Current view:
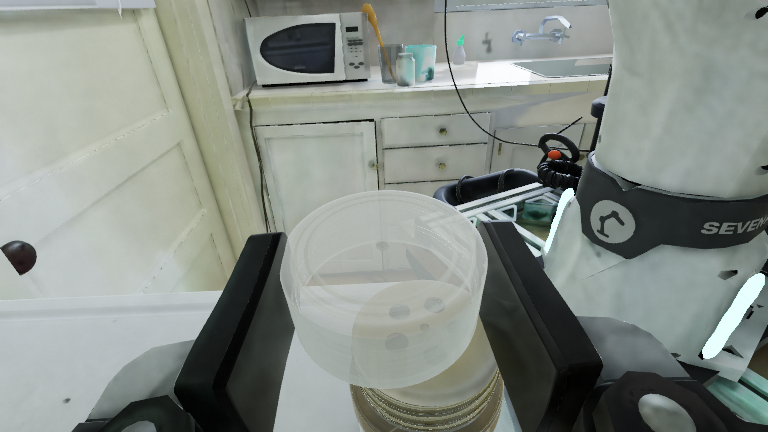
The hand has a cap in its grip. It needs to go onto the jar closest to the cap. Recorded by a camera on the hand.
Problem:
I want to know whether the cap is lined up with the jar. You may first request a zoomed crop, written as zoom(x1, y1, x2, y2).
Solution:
zoom(130, 22, 540, 432)
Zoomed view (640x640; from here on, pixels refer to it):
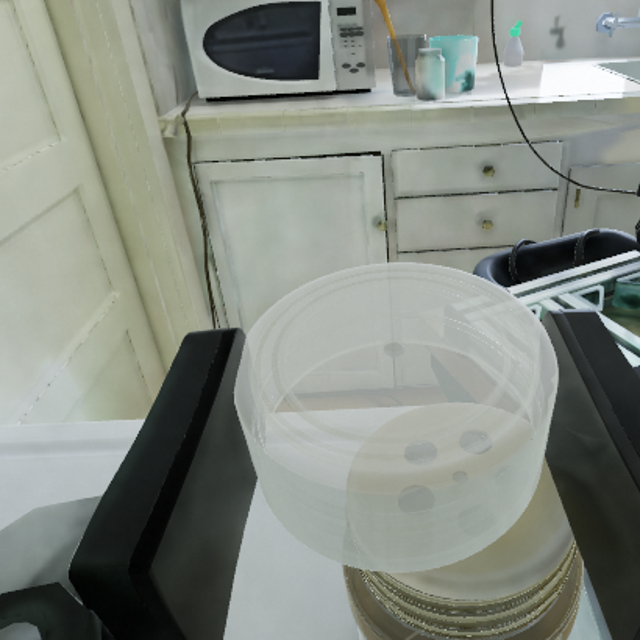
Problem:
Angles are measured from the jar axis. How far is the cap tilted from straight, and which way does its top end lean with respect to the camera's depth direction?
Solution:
7.0 degrees, top end toward the camera
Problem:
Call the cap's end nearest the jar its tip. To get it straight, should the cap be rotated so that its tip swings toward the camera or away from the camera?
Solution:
Toward the camera
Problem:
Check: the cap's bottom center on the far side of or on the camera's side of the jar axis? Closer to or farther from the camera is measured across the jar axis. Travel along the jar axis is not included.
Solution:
Camera's side
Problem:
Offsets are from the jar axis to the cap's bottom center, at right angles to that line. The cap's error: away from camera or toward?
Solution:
Toward the camera.
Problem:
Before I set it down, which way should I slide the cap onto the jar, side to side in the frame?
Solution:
Right
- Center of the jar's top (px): x=460, y=476
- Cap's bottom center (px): x=398, y=432
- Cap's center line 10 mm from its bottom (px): x=396, y=387
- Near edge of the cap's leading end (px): x=394, y=573
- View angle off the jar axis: 42.0°
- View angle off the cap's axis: 39.4°
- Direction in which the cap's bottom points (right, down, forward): [0.03, 0.80, 0.60]
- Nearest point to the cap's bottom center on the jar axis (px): x=460, y=420
